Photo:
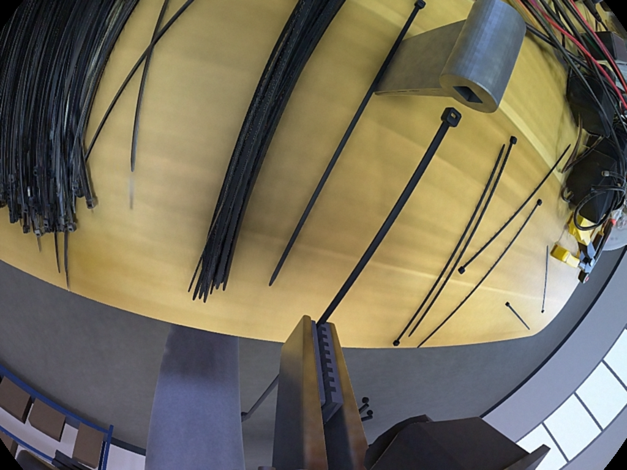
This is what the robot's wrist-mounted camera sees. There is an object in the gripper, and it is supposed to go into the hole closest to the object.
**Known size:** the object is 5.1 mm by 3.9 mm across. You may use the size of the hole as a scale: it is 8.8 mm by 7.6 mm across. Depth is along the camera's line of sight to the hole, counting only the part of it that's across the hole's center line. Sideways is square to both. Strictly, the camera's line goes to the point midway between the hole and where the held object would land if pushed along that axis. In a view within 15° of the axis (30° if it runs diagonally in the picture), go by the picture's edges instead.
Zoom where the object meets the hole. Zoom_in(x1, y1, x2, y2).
zoom_in(390, 50, 510, 170)
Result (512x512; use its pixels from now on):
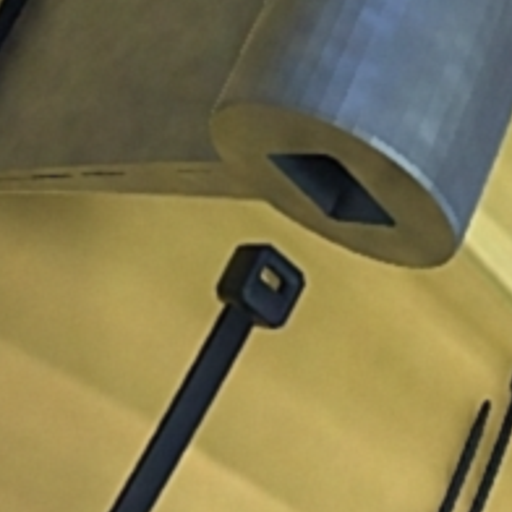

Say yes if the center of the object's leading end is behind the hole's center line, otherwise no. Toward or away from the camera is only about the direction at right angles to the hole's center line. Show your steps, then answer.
Leading end at (275, 257), hole at (332, 189)
Gap along the axis ≈ 6.1 mm
Pushed straight in, it lands at (304, 195)
Its miss has a component of 18.8 px away from the viewer
Scale that way ≈ 4.93 px/mm
Offset = 18.8 / 4.93 = 3.8 mm
So: Yes

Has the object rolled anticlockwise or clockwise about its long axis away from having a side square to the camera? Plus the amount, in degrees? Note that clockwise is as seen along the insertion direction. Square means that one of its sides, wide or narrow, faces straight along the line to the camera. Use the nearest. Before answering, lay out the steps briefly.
Across its leading end, its midline runs from (252, 238) to (297, 277)
Square to the camera, that would run from (246, 240) to (304, 275)
So it's rolled about 31° clockwise
So: Clockwise, 31°

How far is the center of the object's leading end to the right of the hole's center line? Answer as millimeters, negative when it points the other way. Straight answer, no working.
-1.7

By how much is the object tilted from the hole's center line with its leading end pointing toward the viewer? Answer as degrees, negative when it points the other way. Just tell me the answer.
0

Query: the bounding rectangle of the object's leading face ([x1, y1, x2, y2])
[238, 238, 312, 278]

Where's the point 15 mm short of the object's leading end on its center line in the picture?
(189, 417)

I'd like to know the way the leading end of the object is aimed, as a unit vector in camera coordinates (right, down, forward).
[0.46, -0.82, -0.34]

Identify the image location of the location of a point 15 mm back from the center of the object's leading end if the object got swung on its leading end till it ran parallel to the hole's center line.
(194, 420)

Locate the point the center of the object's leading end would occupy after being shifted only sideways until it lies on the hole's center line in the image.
(301, 253)
